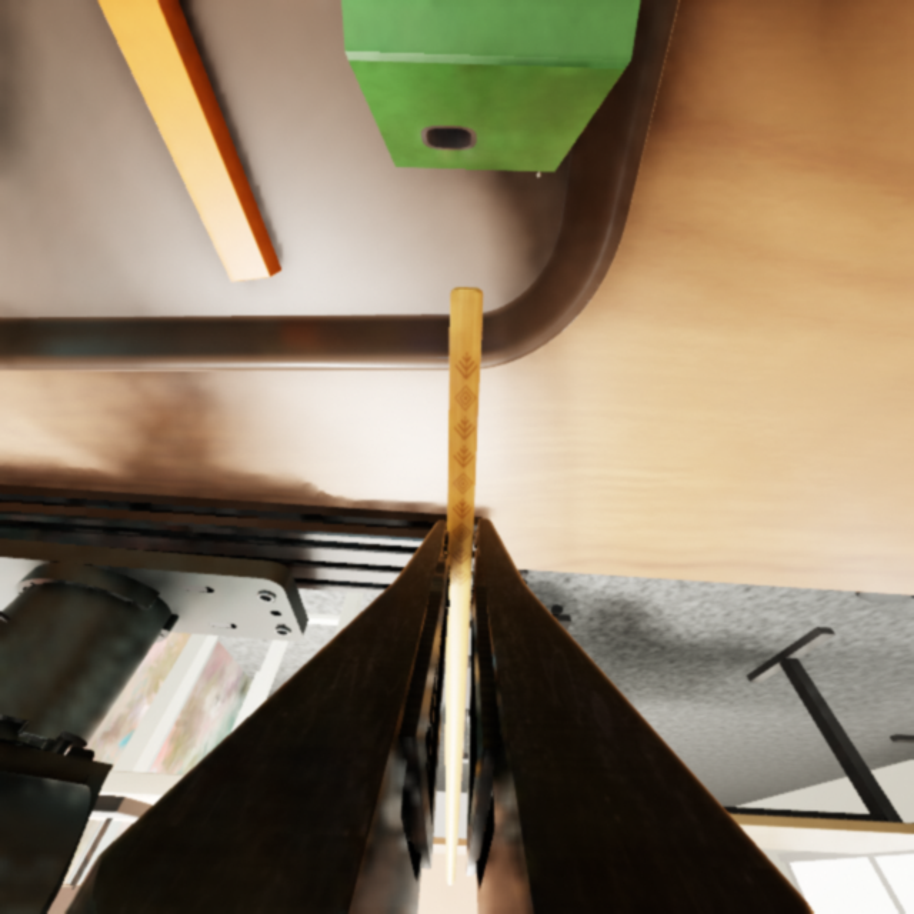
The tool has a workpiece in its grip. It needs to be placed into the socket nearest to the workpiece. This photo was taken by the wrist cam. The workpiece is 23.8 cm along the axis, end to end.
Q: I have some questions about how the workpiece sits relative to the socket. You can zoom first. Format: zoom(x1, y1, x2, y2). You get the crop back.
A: zoom(270, 80, 620, 430)
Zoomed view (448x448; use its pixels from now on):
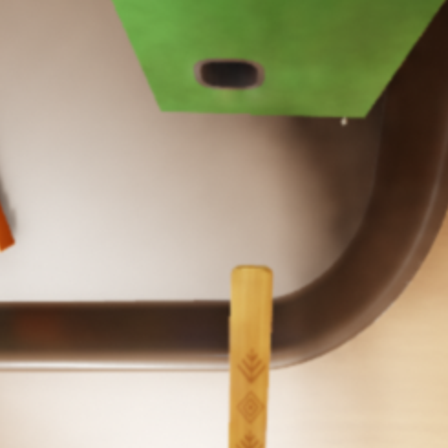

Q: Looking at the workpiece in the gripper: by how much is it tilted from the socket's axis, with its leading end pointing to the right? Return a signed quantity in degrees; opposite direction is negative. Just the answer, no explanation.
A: 0

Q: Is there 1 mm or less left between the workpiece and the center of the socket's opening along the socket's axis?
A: No
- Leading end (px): (252, 266)
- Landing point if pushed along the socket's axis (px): (258, 88)
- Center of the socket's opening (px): (229, 75)

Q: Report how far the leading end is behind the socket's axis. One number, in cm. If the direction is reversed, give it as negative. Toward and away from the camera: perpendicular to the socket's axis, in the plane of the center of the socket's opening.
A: 0.41

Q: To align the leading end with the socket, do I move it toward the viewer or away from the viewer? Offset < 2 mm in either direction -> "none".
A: Toward
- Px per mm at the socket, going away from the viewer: 3.3
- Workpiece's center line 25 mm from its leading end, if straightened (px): (247, 417)
